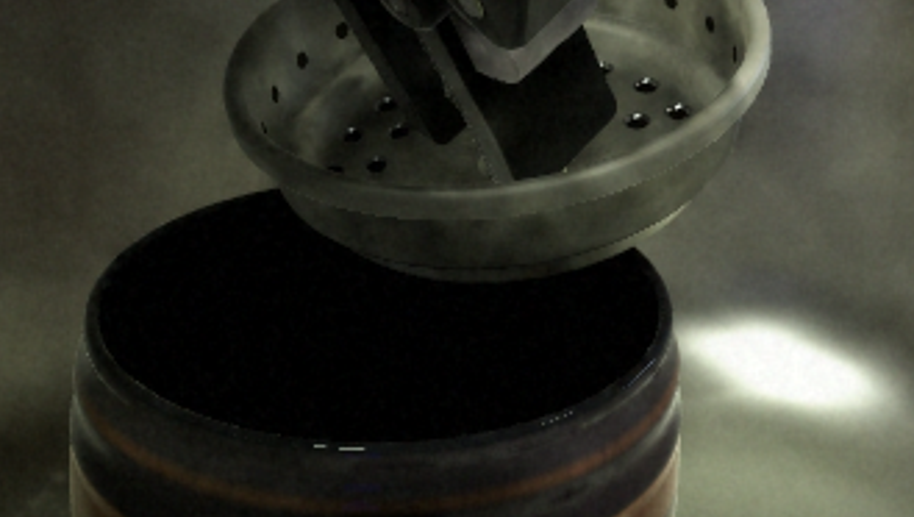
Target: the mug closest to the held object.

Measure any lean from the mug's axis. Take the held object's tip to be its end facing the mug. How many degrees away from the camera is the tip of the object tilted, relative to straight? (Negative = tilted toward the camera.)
13°

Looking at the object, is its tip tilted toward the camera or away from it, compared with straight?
away

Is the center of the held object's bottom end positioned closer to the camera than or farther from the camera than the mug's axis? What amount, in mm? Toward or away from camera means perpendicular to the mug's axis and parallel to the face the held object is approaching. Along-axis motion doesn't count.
25.6 mm farther

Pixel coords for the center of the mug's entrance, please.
(383, 289)

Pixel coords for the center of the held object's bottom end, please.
(511, 163)

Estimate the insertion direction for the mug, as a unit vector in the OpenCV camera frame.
[-0.04, 0.93, 0.38]

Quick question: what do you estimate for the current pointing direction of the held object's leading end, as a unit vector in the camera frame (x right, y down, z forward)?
[0.11, 0.81, 0.57]

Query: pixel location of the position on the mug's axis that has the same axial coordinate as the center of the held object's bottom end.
(384, 225)

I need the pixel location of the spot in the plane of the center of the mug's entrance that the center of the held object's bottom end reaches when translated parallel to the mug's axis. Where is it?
(508, 221)
